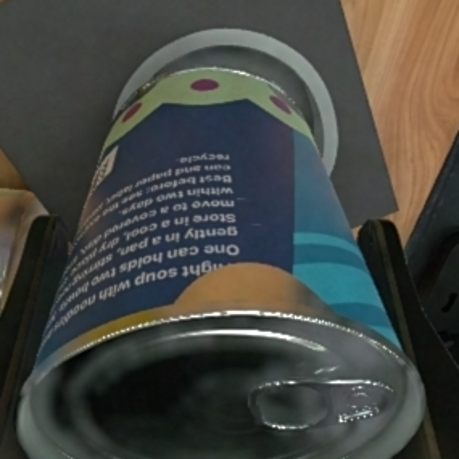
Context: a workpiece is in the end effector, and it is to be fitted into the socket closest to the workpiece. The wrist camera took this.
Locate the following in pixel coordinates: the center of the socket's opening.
[225, 150]
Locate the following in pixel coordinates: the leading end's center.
[210, 162]
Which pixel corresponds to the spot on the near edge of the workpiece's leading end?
[194, 62]
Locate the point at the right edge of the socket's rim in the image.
[324, 136]
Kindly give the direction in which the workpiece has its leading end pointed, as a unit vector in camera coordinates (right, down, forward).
[-0.05, -0.63, 0.78]
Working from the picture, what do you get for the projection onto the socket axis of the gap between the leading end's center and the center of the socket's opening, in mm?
8.6 mm
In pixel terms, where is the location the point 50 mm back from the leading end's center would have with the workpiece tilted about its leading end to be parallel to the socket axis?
[215, 222]
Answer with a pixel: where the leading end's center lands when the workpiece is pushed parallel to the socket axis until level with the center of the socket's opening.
[209, 154]
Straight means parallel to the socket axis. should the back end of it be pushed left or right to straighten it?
right
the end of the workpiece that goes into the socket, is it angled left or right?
right
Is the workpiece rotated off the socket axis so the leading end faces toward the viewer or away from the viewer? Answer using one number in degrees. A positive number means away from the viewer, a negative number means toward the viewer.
-10.0
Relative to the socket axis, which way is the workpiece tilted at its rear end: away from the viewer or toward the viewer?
Away
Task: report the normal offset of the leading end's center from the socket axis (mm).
7.2 mm
